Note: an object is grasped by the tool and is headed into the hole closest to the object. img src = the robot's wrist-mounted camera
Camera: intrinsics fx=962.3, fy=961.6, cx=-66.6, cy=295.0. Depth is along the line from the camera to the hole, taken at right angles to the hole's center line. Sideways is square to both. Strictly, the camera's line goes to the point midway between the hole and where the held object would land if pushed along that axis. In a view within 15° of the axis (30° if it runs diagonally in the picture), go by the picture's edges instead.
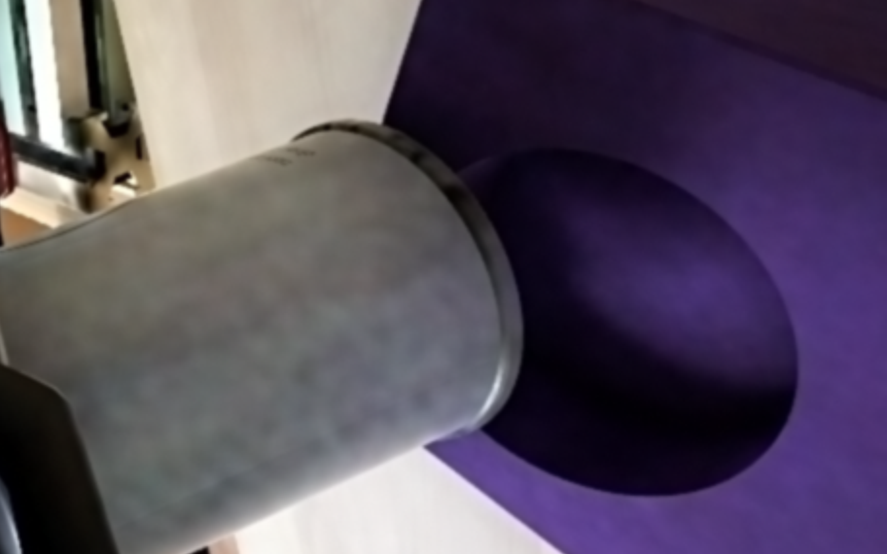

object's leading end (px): x=378, y=279
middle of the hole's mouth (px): x=567, y=326
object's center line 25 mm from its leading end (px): x=242, y=335
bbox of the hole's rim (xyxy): [401, 148, 797, 496]
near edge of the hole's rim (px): x=743, y=239
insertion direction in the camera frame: [0.85, -0.38, 0.37]
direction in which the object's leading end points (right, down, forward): [0.91, -0.34, 0.22]
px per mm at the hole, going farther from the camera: 6.2
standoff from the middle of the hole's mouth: 9.4 mm
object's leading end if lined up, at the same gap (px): x=525, y=353

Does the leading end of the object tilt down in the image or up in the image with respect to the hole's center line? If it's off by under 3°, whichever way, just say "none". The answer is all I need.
down

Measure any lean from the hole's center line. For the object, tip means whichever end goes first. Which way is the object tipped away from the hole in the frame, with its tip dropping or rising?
dropping

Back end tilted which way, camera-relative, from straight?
Away from the camera.

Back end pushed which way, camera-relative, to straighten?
Toward the camera.

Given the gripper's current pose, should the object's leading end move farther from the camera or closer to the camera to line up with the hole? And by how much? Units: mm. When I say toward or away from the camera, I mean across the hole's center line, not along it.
13.4 mm closer

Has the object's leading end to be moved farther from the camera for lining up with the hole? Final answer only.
no
